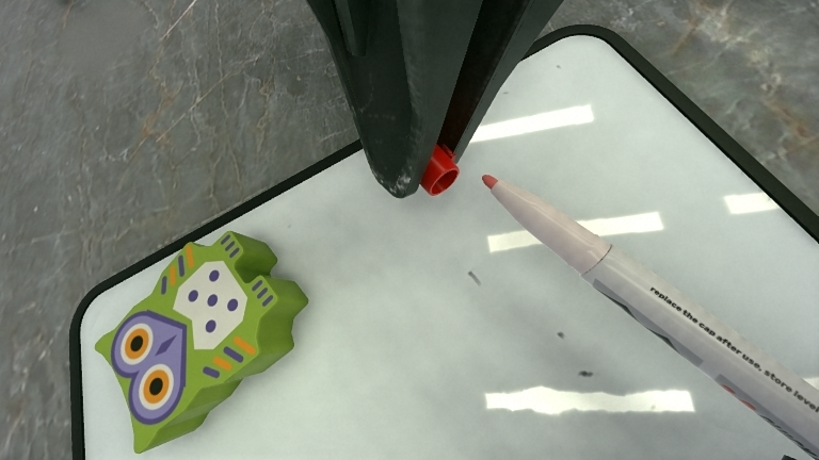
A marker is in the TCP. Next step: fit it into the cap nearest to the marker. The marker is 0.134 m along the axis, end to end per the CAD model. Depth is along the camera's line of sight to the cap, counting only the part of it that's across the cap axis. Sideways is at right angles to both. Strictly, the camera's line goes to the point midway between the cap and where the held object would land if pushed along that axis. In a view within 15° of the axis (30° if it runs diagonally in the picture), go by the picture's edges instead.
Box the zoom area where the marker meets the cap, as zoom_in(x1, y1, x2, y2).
zoom_in(390, 90, 570, 270)
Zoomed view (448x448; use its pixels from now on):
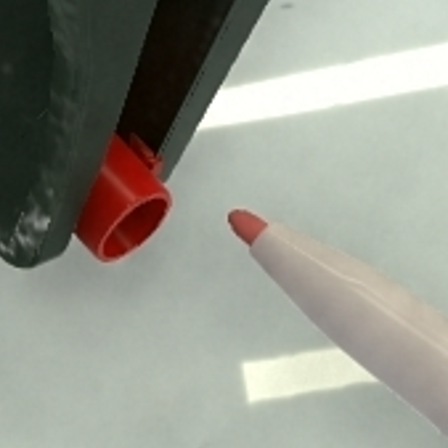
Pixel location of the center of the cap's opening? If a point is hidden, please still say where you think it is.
(134, 228)
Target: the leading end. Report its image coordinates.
(230, 213)
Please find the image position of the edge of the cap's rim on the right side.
(165, 199)
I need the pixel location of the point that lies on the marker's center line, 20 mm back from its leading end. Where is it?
(391, 333)
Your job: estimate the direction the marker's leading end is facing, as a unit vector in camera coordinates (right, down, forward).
[-0.71, -0.64, 0.30]
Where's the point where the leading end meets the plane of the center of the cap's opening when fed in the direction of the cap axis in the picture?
(196, 179)
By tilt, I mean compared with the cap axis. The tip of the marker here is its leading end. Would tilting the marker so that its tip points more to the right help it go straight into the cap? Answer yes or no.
yes
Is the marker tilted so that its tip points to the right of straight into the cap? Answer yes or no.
no
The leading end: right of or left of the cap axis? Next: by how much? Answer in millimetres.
Right, 8.3 mm
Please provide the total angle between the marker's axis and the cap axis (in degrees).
9°
